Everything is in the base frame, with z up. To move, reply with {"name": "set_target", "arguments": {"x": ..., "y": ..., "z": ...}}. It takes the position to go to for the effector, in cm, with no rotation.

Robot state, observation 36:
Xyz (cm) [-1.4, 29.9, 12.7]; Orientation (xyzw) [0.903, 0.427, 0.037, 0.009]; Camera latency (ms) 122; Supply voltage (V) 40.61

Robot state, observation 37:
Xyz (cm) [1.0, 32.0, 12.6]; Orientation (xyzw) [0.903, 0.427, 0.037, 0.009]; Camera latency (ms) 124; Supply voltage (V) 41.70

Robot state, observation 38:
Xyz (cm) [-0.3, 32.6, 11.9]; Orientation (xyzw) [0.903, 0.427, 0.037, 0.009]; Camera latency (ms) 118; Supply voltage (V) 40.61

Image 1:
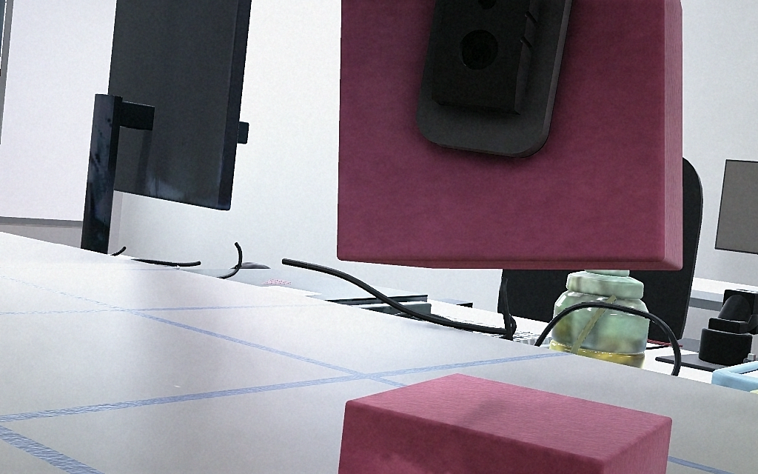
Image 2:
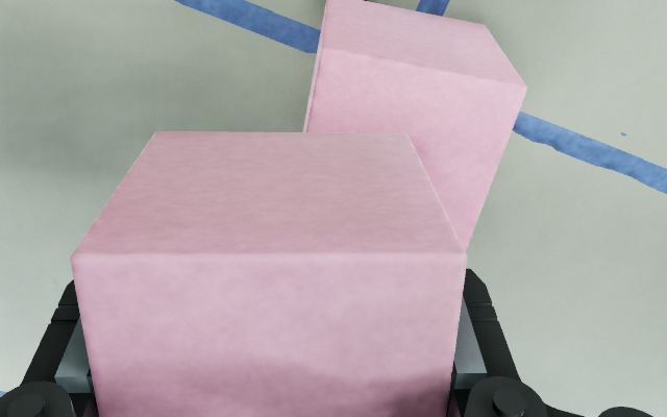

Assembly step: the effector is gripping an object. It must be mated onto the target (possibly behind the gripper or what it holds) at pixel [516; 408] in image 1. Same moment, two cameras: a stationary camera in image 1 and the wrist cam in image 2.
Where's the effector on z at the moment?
11.9
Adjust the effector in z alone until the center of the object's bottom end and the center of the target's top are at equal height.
{"name": "set_target", "arguments": {"x": -0.3, "y": 32.6, "z": 8.4}}
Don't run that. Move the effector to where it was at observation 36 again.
{"name": "set_target", "arguments": {"x": -1.4, "y": 29.9, "z": 12.7}}
